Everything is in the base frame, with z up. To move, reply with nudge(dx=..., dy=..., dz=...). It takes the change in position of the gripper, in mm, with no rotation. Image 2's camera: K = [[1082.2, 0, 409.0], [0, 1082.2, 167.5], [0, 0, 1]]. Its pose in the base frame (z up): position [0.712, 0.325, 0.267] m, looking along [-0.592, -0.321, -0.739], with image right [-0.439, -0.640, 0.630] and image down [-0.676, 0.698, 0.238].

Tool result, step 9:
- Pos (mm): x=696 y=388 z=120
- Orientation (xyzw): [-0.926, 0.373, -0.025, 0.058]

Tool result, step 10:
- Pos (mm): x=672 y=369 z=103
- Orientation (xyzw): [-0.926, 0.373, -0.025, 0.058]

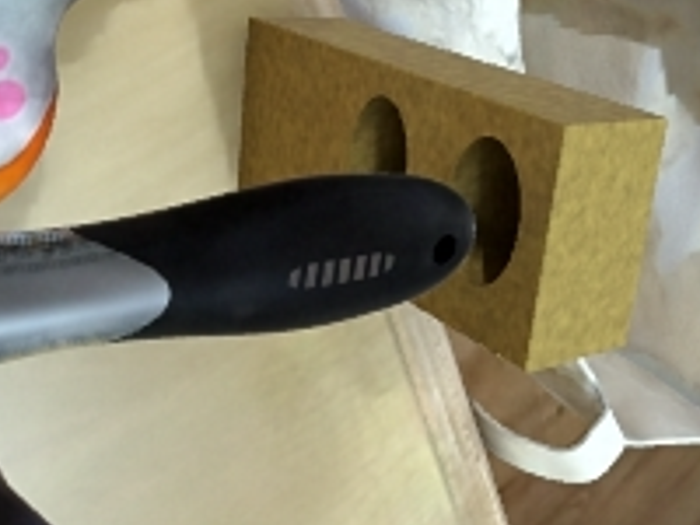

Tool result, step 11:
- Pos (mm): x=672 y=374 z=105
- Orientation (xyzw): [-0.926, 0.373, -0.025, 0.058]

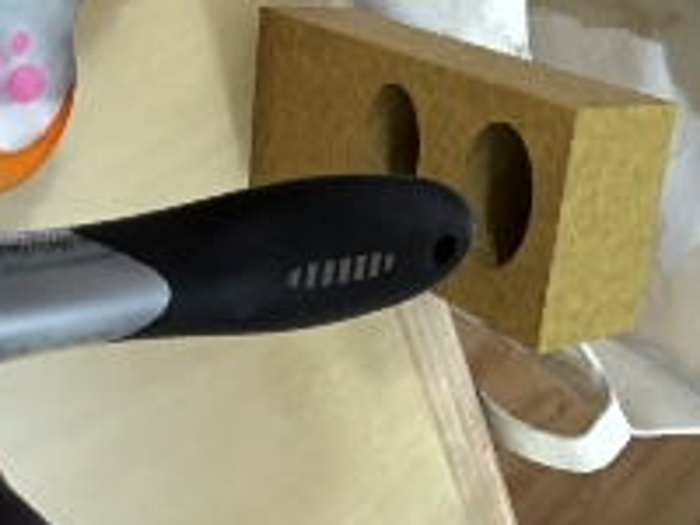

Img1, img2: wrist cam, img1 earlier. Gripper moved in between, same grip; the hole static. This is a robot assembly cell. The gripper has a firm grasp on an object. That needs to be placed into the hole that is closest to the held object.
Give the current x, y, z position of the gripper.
x=672 y=374 z=105
